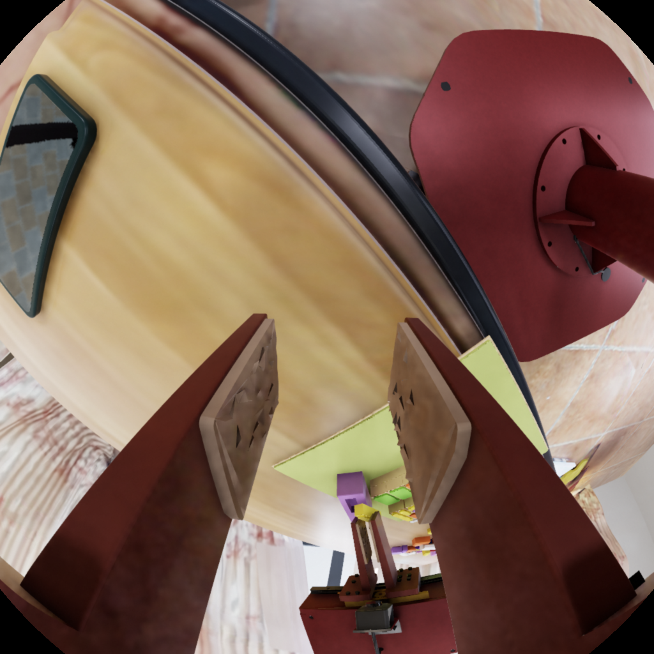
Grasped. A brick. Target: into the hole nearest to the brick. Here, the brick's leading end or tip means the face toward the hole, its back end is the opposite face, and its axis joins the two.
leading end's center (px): [368, 508]
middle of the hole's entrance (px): [353, 505]
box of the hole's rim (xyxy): [344, 498, 361, 512]
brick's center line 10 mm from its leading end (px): [368, 519]
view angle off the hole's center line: 68 deg
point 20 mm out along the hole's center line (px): [353, 527]
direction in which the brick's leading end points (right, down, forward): [0.00, -0.58, 0.82]
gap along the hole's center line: 4 mm
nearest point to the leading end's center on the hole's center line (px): [353, 509]
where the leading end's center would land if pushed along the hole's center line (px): [367, 505]
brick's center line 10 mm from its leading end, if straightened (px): [368, 519]

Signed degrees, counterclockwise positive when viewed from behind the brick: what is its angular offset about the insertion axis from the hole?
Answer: +22

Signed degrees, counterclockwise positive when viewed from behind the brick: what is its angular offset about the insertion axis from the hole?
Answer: +22

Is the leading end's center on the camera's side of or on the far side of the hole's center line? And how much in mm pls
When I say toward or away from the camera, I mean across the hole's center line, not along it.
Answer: Can't tell exactly from this view: somewhere between 6 mm to the camera's side and 4 mm to the far side. A closer look or another angle would help.

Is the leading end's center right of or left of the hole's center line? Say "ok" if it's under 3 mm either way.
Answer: right

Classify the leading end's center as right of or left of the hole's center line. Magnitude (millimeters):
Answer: 12 mm right

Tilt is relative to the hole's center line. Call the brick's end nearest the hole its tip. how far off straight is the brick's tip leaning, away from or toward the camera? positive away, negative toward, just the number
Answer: -3°

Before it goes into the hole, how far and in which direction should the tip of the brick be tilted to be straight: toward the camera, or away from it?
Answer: 3° away from the camera
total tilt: 4 deg
